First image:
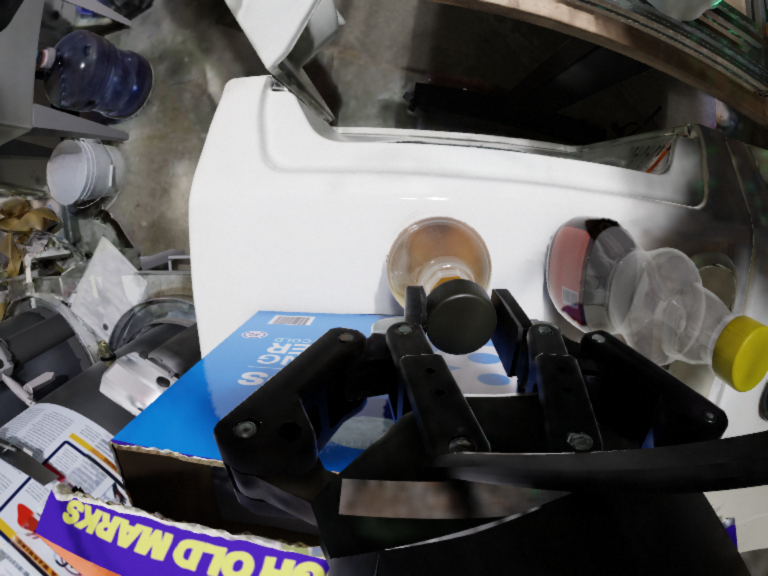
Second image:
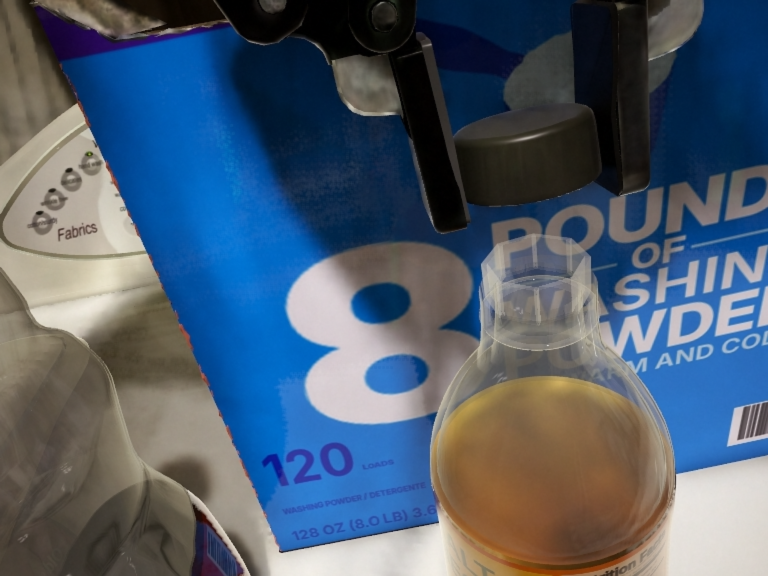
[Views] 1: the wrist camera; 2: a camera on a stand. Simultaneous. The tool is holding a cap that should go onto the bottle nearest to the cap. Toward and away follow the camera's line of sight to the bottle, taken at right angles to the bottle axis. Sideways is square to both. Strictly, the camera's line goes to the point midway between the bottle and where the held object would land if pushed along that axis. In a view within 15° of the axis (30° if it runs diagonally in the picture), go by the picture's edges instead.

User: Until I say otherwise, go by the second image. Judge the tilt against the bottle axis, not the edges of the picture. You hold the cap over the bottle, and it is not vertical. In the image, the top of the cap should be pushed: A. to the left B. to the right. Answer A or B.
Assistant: B
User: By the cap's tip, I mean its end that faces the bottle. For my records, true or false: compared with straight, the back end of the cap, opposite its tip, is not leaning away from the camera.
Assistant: False
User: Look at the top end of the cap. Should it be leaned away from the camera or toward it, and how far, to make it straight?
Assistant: Toward the camera, 10 degrees
